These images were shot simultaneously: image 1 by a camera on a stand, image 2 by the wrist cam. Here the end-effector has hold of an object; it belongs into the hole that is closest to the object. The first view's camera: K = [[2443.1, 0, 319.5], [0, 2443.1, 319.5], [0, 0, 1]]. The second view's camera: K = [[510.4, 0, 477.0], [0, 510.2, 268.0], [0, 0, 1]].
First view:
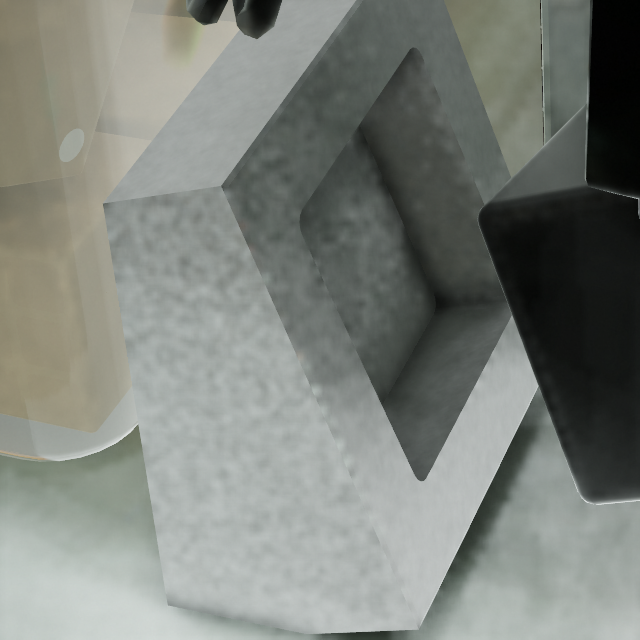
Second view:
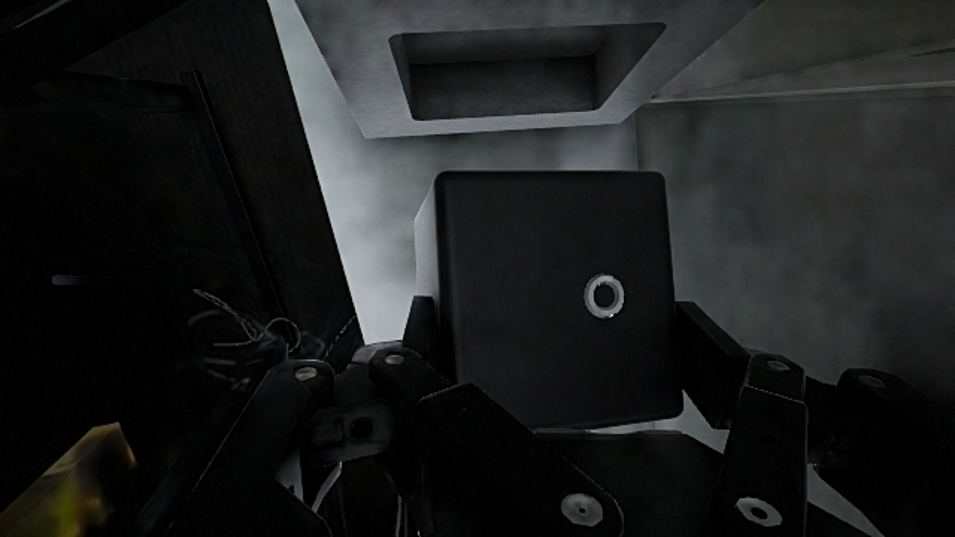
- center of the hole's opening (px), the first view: (418, 260)
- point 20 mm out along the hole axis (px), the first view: (498, 250)
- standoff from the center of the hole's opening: 35.7 mm
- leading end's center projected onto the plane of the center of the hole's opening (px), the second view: (515, 96)
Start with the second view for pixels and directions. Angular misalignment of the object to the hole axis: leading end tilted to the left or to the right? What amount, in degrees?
0°
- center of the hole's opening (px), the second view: (516, 81)
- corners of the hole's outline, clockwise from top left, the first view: (419, 34), (521, 296), (416, 496), (296, 218)
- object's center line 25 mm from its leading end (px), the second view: (528, 263)
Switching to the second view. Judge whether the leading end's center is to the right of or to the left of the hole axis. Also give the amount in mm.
1.0 mm left
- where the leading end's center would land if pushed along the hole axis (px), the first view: (442, 309)
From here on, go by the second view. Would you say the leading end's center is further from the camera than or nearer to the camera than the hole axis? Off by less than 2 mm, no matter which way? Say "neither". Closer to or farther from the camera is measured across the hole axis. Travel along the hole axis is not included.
further
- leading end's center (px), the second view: (523, 194)
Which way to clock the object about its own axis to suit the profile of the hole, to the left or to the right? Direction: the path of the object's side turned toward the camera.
left
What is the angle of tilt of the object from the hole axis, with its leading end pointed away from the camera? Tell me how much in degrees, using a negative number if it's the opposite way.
+3
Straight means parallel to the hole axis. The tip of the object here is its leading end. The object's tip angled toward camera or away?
away
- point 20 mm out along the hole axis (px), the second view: (521, 141)
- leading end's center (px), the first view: (585, 293)
